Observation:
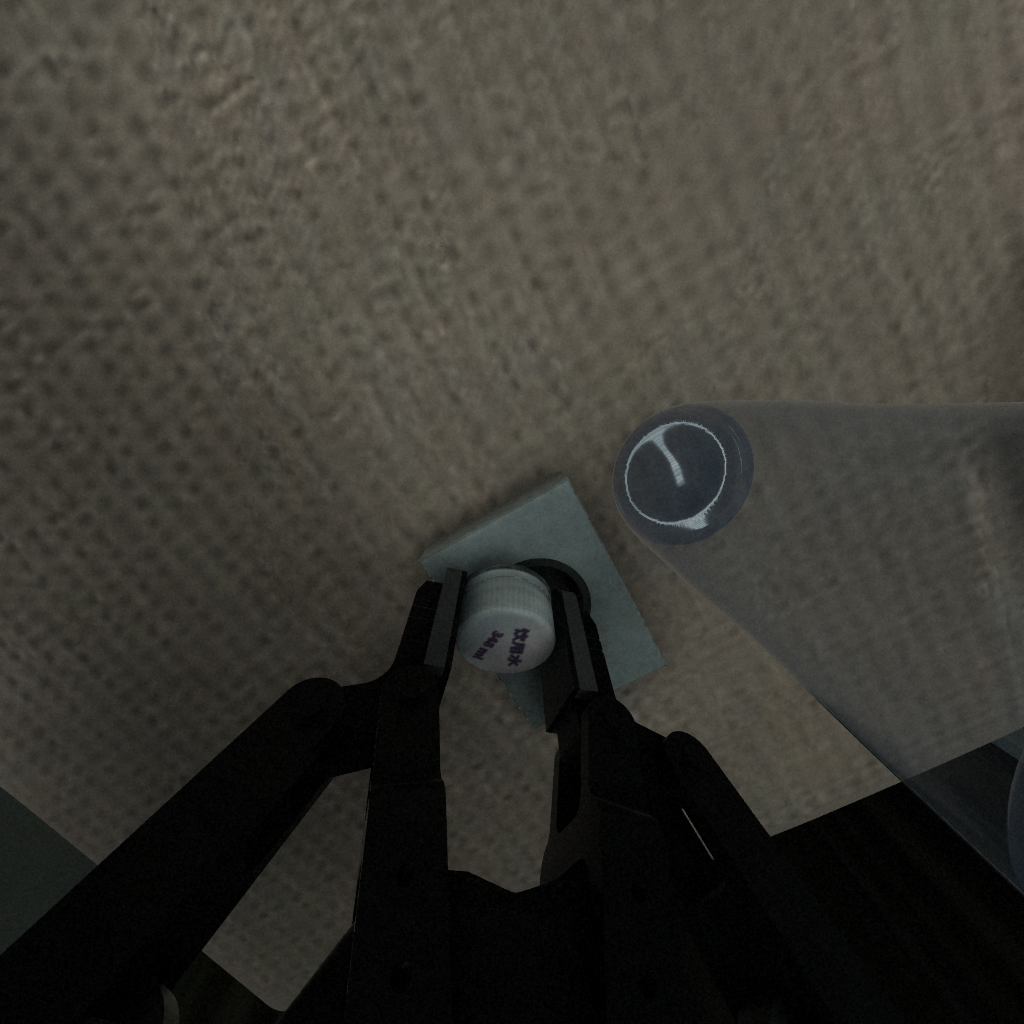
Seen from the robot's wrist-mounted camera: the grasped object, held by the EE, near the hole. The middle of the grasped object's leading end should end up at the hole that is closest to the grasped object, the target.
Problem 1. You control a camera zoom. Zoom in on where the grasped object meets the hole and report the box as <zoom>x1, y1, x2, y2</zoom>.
<zoom>350, 410, 670, 730</zoom>
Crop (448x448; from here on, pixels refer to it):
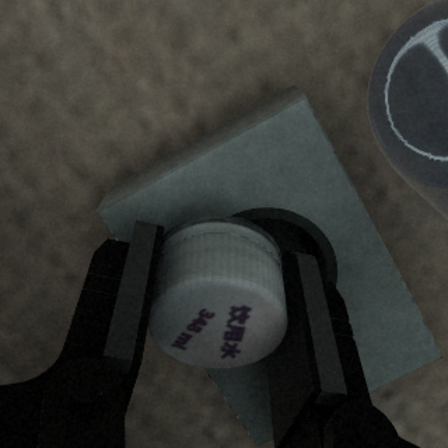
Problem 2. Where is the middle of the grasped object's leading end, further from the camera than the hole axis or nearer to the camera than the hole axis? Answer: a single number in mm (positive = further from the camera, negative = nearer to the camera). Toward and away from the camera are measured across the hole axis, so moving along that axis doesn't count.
-9.6
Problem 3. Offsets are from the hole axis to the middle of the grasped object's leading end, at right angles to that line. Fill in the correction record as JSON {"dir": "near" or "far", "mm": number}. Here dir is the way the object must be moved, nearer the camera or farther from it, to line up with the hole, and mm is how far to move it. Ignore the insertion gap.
{"dir": "far", "mm": 9.6}
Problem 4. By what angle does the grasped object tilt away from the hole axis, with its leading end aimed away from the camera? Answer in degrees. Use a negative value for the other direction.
-18
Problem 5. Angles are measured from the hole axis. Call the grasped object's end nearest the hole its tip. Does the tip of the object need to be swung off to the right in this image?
No.
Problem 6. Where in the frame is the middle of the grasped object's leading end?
[217, 263]
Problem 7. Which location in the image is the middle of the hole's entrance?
[264, 276]
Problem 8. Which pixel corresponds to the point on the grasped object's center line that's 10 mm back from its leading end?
[216, 295]
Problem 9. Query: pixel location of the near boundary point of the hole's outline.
[258, 218]
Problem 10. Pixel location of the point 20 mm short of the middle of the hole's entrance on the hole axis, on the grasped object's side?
[273, 321]
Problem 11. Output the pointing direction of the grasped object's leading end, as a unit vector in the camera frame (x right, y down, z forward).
[0.00, -0.54, 0.84]
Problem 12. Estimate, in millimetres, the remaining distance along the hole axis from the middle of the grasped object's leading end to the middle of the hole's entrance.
7.8 mm
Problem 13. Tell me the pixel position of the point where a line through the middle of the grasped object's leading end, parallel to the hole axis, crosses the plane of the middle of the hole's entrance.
[217, 248]
